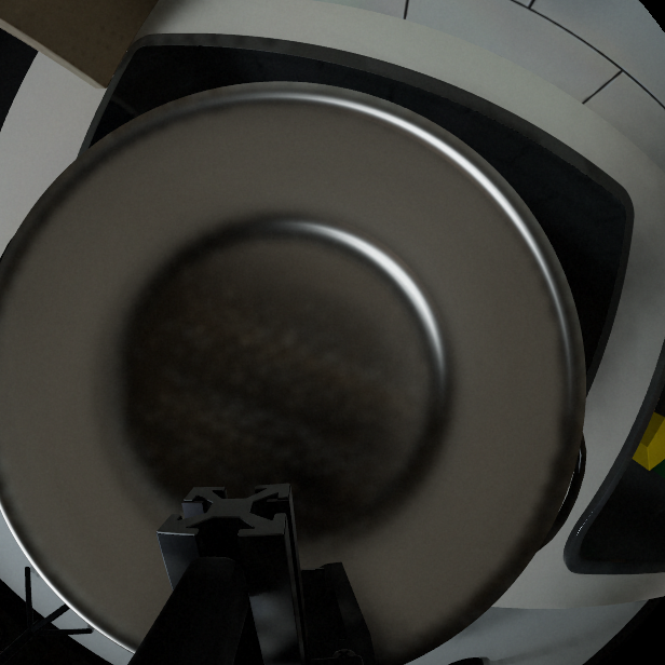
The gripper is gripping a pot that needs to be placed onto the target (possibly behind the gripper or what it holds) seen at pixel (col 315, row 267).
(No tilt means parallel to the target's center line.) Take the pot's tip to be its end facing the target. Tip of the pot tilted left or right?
Left
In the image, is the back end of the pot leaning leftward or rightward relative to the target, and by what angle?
Rightward, 6°
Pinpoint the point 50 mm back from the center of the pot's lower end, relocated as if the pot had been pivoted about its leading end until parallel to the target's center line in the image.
(207, 472)
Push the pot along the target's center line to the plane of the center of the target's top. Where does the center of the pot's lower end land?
(290, 364)
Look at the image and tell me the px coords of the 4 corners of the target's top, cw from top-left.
(138, 45), (627, 206), (486, 545), (36, 341)
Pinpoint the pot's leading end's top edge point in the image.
(277, 228)
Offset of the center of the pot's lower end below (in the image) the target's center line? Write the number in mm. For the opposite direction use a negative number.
36.7
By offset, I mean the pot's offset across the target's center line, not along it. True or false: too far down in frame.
True
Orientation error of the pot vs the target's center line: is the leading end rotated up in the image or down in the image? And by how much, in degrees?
down, 16°
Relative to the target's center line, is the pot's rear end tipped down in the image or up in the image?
up
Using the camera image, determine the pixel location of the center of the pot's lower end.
(273, 387)
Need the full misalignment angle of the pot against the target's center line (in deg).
17°
